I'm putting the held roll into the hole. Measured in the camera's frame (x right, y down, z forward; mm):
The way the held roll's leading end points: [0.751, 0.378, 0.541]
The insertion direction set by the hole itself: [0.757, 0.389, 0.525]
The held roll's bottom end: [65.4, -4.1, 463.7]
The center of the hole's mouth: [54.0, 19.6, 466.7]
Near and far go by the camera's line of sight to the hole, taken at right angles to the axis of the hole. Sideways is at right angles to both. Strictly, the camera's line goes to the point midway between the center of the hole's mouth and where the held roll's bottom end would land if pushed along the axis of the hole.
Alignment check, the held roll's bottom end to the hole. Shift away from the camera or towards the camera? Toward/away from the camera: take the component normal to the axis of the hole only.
Away
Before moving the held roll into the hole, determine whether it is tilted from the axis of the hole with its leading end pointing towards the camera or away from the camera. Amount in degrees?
Away, 1 degree
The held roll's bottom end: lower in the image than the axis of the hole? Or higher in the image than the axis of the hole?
Higher
